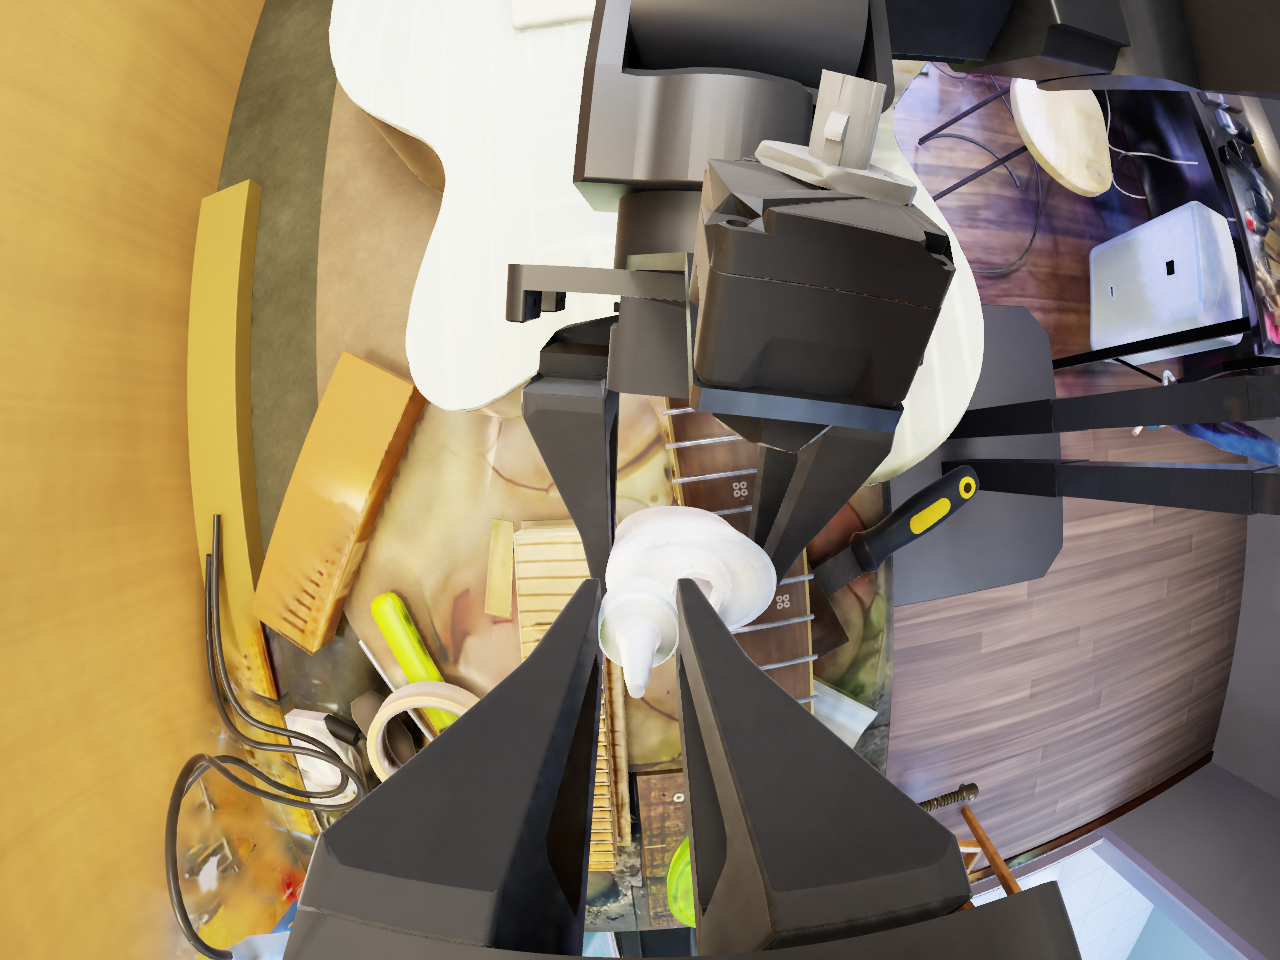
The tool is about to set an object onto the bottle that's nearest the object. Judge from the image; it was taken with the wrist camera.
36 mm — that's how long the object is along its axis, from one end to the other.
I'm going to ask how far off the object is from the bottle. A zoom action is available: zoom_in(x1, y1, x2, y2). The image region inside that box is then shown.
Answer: zoom_in(520, 490, 800, 770)
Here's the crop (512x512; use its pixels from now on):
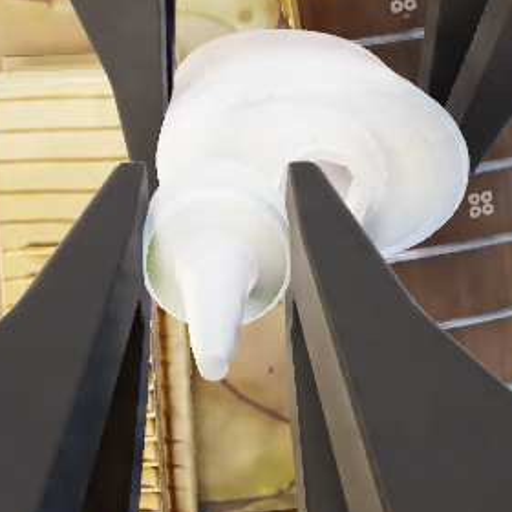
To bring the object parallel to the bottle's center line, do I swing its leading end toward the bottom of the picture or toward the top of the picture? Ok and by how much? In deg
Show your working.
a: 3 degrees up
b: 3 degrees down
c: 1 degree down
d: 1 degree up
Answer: Leading end at [217, 228]
30 mm back along its center line: [214, 340]
If it were straight, that would be at [217, 323]
The difference has a component of 17.3 px toward the bottom of the picture
At about 10.7 px/mm, that's 17.3 / 10.7 = 1.6 mm
Its back end leans asin(1.6 / 30) = 3° that way, so its leading end points toward the top of the picture
Answer: b
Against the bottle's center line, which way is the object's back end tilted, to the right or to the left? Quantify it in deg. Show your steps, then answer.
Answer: Leading end at [217, 228]
30 mm back along its center line: [214, 340]
If it were straight, that would be at [217, 323]
The difference has a component of 2.8 px to the left
At about 11.74 px/mm, that's 2.8 / 11.74 = 0.2 mm
Its back end leans asin(0.2 / 30) = 0° that way
Answer: 0 degrees
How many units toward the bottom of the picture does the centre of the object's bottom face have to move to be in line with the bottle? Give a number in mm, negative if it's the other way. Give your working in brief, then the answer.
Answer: Leading end at [217, 228], bottle at [323, 195]
Gap along the axis ≈ 12.7 mm
Pushed straight on, it lands at [217, 200]
Its miss has a component of 4.9 px toward the bottom of the picture
Scale that way ≈ 7.68 px/mm
Offset = 4.9 / 7.68 = 0.6 mm
Answer: -0.6
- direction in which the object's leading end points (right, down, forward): [0.01, -0.09, 1.00]
